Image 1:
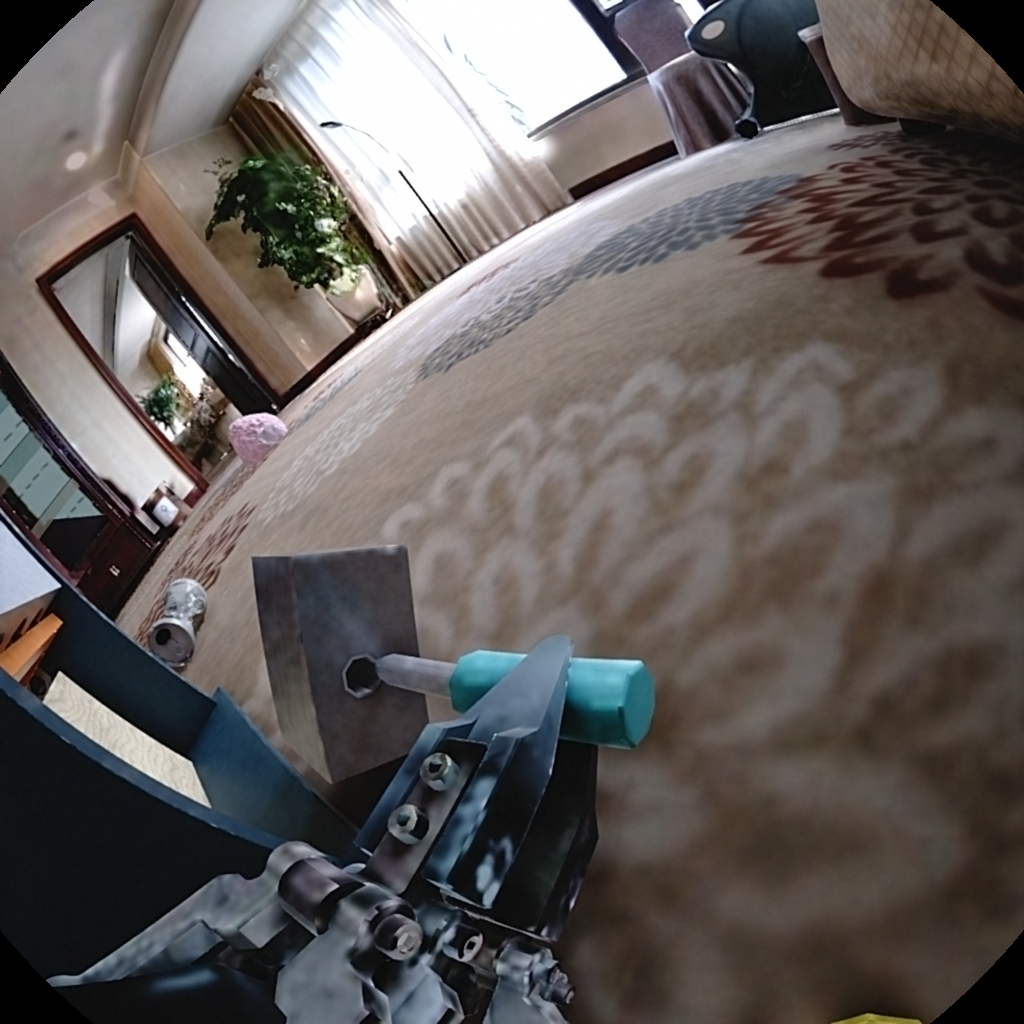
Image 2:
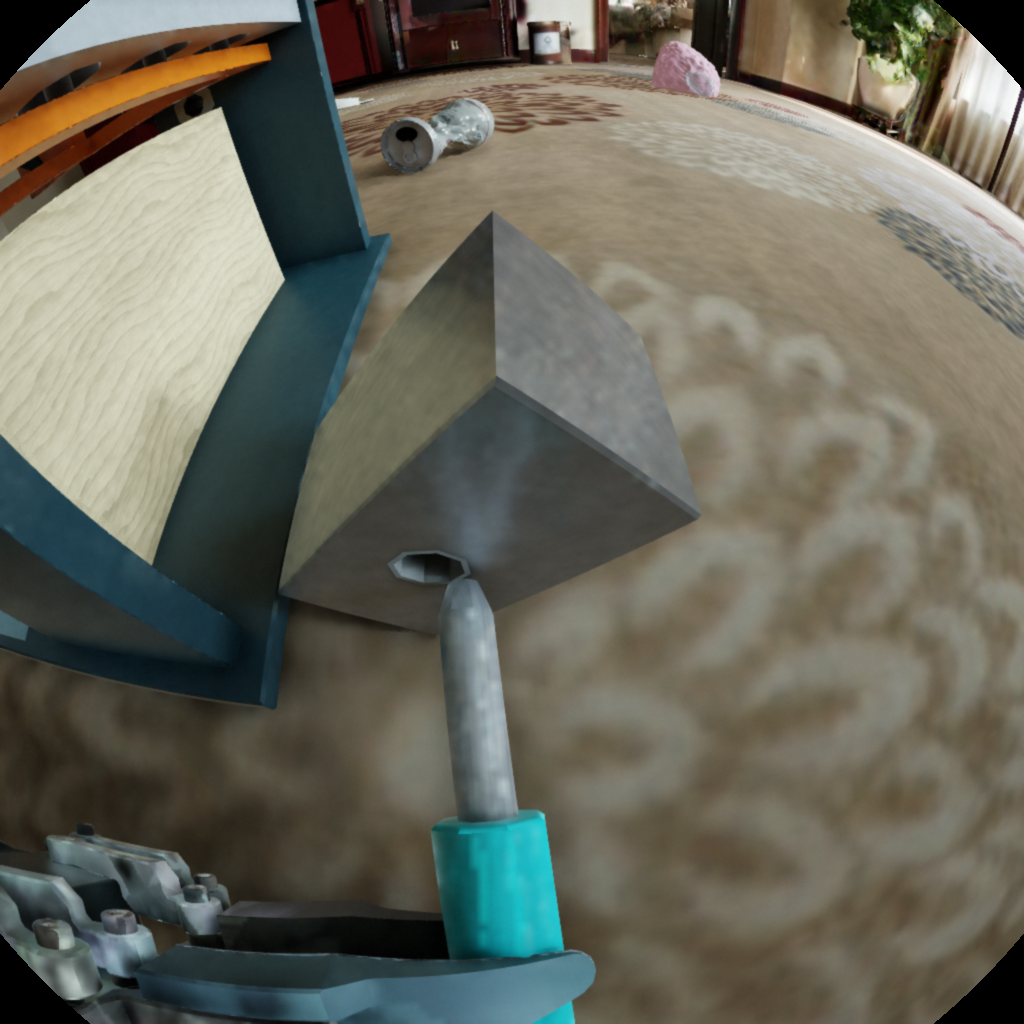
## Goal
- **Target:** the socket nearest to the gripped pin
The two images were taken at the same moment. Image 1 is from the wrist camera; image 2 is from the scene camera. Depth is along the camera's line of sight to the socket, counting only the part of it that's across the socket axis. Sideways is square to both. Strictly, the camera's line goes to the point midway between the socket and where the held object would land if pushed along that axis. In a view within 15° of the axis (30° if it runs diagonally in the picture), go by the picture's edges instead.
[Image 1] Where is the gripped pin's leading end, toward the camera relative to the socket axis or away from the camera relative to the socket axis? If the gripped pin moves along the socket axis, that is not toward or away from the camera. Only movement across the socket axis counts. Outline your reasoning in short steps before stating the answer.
Image 1: leading end at (380, 666), socket at (362, 675)
Image 2: leading end at (463, 583), socket at (429, 569)
Let g be the gap along the axis, d the offset away from image 1's camera, and s the offset downward in image 1
s ≈ -4.8 mm
In image 1 it looks 4.1 mm out along the axis: 0.52 g + 0.85 d + 0.03 s = 4.1
In image 2 it looks 2.2 mm out along the axis: 0.91 g + 0.38 d + 0.18 s = 2.2
Solving: g = 1.7 mm, d = 3.9 mm
Answer: away
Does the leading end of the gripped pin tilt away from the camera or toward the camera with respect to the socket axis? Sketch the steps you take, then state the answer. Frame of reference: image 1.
If it were straight, the gripped pin would be seen about 33° from end-on
It's seen about 36° from end-on
Its tail end leans 36 - 33 = 3° away from the camera, so its leading end points toward the camera
Answer: toward
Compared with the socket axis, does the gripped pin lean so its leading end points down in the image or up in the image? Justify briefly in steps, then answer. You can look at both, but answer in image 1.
Leading end at (380, 666)
50 mm back along its center line: (501, 689)
If it were straight, that would be at (490, 701)
The difference has a component of 14.9 px up in the image
At about 4.07 px/mm, that's 14.9 / 4.07 = 3.7 mm
Its tail end leans asin(3.7 / 50) = 4° that way, so its leading end points down in the image
Answer: down
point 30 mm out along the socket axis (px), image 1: (417, 697)
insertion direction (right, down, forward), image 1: [-0.74, 0.08, 0.67]
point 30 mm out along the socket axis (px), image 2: (425, 745)
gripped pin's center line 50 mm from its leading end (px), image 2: (496, 875)
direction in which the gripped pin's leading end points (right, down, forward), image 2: [-0.12, -0.86, 0.50]
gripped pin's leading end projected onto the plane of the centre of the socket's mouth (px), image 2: (463, 574)
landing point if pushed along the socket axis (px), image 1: (377, 665)
